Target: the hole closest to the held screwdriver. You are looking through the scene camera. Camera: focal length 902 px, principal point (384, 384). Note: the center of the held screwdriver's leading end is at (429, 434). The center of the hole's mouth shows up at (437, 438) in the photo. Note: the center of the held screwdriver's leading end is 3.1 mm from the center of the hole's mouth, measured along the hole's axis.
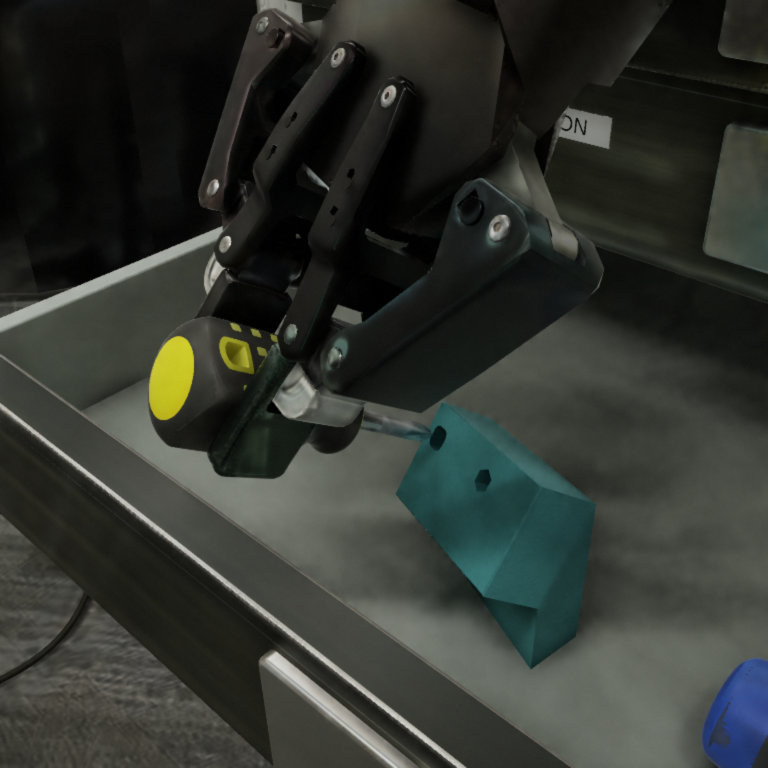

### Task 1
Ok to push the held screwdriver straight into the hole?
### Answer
Not yet. Tilt the held screwdriver's back end 4.1 degrees up in the image and 11.1 degrees away from the camera, pivoting on its leading end. Then slide it straight in.
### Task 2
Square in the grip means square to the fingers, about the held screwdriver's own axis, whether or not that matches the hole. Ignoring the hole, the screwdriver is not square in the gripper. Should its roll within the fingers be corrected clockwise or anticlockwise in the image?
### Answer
Anticlockwise
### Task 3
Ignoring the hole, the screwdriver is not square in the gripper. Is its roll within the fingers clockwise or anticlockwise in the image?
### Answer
Clockwise
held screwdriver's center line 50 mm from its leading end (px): (312, 408)
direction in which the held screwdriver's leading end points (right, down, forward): [0.72, 0.19, 0.67]
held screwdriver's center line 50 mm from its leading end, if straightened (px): (299, 391)
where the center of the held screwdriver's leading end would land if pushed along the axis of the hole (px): (437, 436)
